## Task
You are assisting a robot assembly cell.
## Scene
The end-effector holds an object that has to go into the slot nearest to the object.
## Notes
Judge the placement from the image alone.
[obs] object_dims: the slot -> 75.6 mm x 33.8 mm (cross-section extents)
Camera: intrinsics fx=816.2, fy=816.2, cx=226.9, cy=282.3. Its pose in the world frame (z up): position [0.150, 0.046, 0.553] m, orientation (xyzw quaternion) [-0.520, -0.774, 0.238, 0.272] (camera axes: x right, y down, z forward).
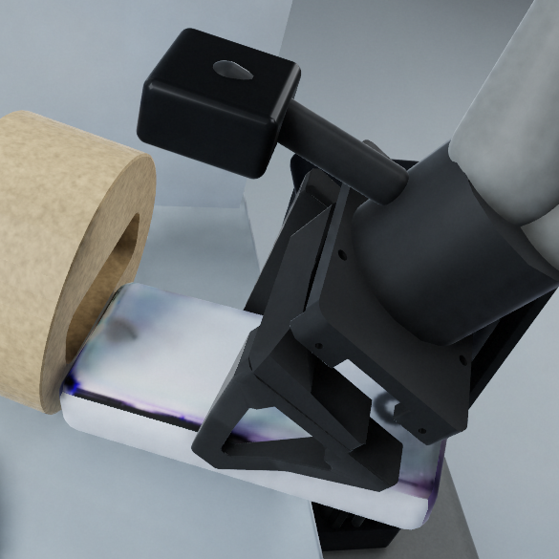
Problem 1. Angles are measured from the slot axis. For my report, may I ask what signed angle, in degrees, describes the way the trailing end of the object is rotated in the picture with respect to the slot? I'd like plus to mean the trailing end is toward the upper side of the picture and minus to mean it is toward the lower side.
+5.3°
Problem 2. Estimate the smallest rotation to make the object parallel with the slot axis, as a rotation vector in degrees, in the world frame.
[-9, 0, 0]
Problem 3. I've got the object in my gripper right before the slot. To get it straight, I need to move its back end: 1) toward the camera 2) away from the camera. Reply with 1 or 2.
2
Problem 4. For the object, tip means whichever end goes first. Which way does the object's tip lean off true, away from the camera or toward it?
Away
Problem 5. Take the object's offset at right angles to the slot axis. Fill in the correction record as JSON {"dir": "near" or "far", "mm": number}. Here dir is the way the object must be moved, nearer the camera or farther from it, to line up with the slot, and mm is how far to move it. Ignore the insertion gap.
{"dir": "near", "mm": 10.2}
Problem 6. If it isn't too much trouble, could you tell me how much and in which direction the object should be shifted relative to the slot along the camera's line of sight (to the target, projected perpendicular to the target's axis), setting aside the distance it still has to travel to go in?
10.2 mm toward the camera
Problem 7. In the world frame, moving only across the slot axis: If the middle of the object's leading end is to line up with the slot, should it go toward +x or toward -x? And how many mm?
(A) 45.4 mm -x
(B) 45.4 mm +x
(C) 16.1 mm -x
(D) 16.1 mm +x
C
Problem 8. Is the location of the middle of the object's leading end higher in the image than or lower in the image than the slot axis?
lower
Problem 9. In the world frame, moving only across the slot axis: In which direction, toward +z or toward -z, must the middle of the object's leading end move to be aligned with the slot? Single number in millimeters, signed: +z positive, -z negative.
24.7
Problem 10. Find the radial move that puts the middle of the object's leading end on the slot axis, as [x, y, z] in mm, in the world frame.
[-16.1, 0.0, 24.7]
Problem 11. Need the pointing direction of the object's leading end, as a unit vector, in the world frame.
[0.00, -0.99, -0.16]
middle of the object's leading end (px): [90, 348]
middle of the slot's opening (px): [104, 285]
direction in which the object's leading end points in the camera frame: [-0.95, -0.24, 0.20]
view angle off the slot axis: 77.1°
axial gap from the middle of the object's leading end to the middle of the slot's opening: 2.1 mm
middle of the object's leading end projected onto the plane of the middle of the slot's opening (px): [85, 346]
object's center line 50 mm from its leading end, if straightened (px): [196, 388]
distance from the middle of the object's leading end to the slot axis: 29.5 mm
